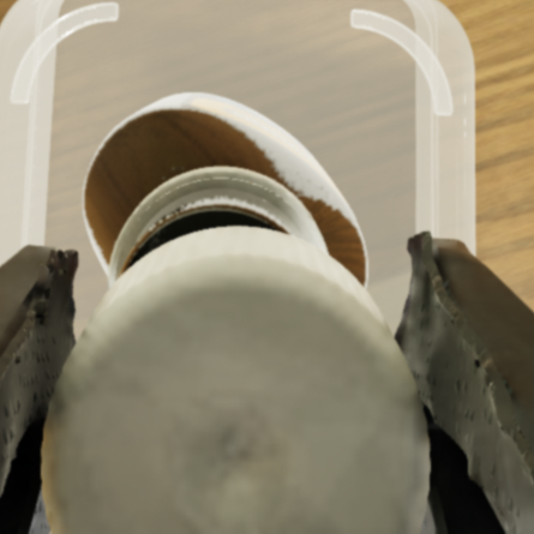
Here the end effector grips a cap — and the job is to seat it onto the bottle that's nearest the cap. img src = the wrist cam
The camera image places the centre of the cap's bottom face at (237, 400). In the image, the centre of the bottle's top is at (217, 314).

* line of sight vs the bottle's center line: 15°
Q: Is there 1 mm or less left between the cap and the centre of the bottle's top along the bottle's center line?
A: no
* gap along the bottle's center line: 27.3 mm
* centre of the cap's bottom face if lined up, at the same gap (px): (207, 398)
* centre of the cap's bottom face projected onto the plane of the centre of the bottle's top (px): (239, 315)
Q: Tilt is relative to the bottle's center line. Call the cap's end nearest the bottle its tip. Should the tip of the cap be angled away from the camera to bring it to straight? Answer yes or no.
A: no
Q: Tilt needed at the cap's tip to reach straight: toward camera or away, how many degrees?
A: Toward, 3°
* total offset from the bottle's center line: 2.7 mm
